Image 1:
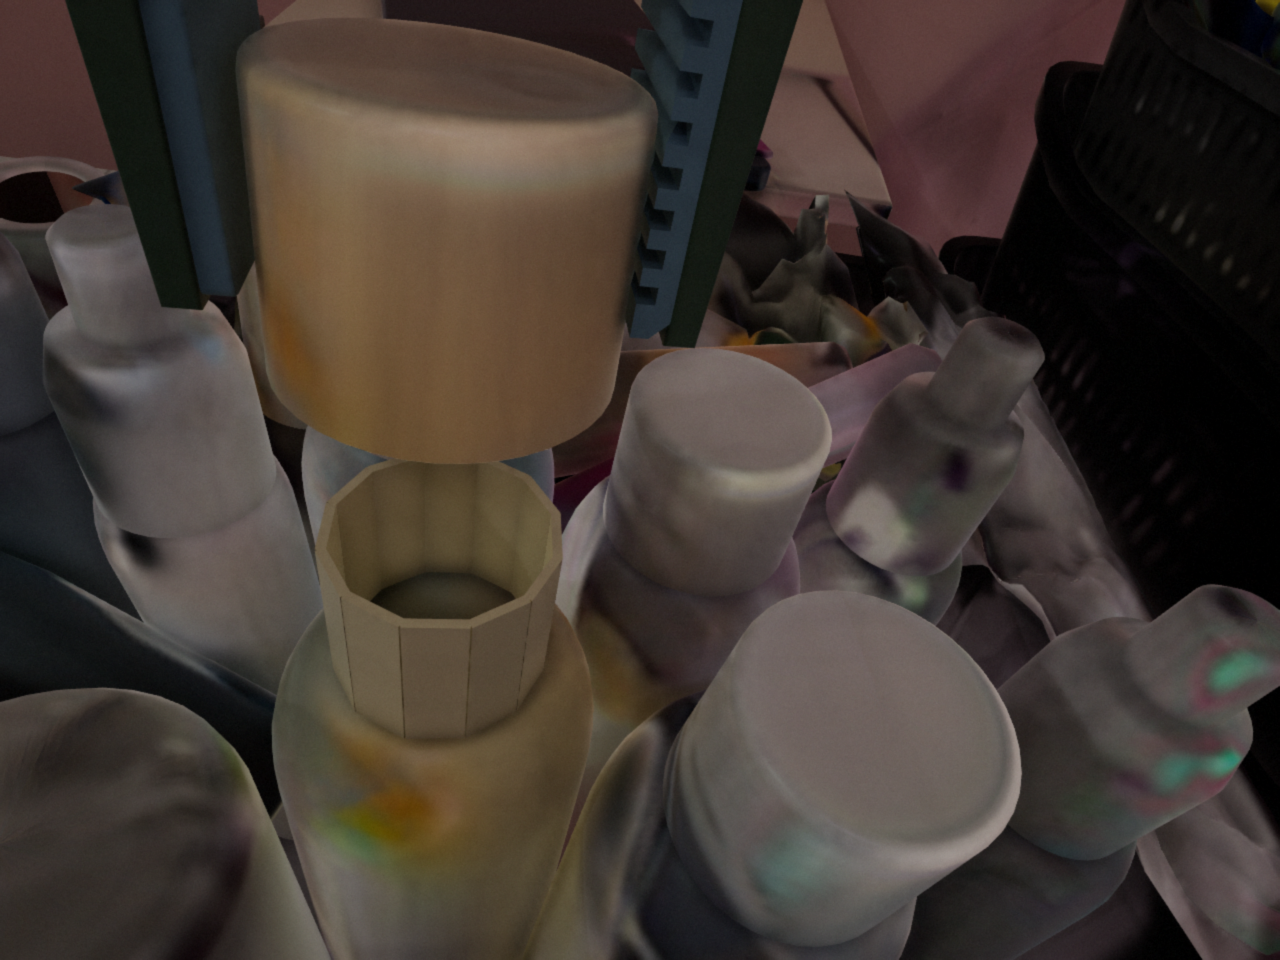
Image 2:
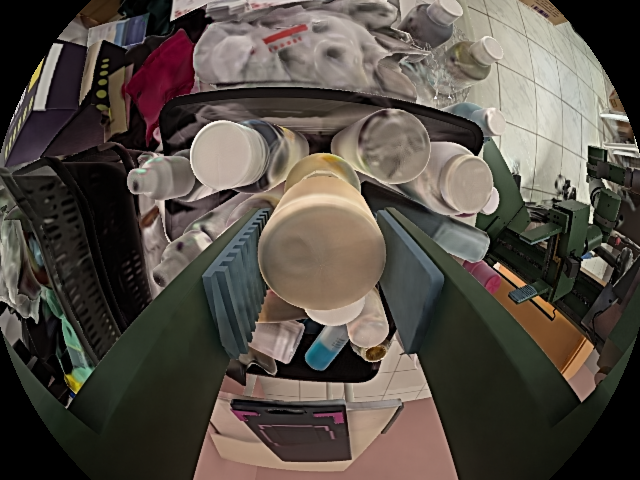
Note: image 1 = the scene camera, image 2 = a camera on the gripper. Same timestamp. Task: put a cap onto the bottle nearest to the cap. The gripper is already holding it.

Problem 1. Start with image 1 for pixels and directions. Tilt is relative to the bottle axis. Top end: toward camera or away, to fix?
toward
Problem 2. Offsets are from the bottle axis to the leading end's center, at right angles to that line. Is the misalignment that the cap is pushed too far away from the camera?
Yes
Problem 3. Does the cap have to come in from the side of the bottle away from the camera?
Yes
